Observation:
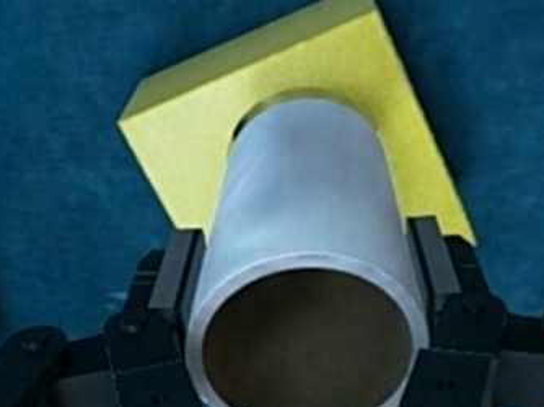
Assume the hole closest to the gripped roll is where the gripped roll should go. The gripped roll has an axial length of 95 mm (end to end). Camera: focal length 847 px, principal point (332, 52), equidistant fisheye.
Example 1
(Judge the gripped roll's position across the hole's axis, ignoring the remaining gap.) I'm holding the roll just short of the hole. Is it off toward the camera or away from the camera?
It's off toward the camera.
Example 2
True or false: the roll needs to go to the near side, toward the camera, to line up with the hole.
False
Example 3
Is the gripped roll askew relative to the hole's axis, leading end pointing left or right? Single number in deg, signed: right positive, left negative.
0.1
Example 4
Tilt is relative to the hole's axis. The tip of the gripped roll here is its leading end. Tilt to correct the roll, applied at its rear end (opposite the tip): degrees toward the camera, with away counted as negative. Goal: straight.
-2.5°
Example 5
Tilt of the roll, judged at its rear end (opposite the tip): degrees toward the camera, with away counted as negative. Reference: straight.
2.5°
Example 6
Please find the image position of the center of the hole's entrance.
(304, 158)
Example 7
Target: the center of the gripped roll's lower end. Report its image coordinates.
(306, 172)
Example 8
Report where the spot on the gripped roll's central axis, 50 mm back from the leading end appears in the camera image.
(306, 249)
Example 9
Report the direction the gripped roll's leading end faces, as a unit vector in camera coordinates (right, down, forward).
[-0.03, -0.24, 0.97]
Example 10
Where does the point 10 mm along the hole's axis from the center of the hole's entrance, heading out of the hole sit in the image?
(304, 170)
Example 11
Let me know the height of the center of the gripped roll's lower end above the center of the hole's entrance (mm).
30 mm
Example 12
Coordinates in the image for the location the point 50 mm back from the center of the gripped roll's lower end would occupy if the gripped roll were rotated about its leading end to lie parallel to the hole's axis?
(307, 257)
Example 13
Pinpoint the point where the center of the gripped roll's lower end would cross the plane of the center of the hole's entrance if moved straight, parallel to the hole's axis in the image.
(306, 134)
